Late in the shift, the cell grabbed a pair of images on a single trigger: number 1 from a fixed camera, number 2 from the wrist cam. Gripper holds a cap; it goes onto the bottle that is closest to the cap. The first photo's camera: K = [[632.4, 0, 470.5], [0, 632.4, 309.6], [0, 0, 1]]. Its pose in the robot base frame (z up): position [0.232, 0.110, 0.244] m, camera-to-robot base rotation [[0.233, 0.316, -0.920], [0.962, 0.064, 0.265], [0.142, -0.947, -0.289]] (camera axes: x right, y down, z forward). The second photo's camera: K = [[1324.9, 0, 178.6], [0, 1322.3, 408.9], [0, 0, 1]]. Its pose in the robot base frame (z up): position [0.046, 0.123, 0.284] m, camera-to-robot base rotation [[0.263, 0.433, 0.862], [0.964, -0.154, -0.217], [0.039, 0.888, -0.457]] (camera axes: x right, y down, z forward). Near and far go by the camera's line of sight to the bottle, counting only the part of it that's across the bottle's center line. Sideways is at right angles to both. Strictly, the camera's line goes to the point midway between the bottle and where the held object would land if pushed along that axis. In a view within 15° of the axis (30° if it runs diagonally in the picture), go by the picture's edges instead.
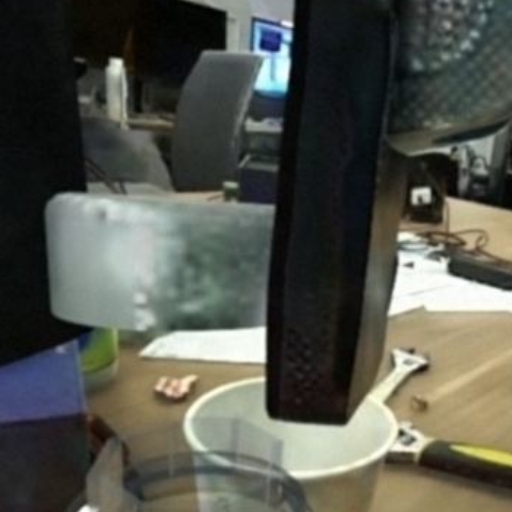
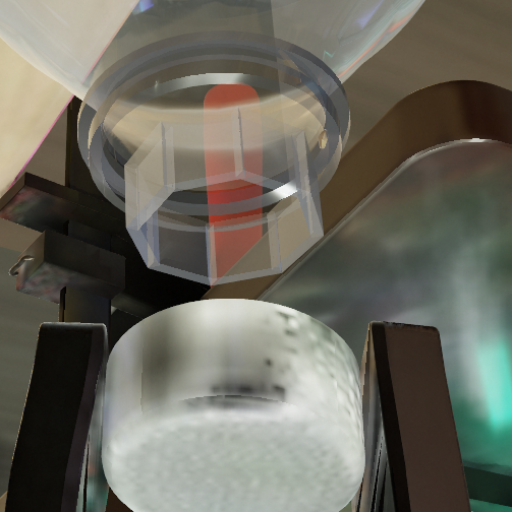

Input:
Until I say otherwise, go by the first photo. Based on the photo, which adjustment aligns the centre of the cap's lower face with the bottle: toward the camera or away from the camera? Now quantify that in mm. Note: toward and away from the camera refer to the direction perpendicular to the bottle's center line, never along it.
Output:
0.0 mm
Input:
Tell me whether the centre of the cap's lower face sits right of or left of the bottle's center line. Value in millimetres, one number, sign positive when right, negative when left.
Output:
-0.3
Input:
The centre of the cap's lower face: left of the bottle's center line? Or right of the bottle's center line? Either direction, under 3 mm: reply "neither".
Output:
neither
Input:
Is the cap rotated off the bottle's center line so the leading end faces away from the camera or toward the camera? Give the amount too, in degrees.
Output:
Toward, 9°
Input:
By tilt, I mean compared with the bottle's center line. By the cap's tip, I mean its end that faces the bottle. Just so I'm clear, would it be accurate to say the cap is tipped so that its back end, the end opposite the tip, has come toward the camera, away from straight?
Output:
No
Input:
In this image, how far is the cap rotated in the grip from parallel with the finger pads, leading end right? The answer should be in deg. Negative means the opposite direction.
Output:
1
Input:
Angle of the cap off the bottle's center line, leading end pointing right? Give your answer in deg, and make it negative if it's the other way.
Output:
1
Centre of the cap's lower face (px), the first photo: (192, 307)
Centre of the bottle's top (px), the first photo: (193, 457)
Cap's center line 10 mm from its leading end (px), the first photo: (193, 214)
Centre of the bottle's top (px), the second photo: (225, 231)
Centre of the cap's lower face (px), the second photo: (232, 382)
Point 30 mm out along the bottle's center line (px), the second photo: (242, 486)
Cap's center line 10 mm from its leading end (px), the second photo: (231, 465)
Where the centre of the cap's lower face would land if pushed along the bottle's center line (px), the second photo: (223, 232)
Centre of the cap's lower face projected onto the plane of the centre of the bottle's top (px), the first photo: (190, 457)
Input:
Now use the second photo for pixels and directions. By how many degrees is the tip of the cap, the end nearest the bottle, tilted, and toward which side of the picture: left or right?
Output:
4° to the right
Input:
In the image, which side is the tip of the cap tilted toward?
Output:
Right
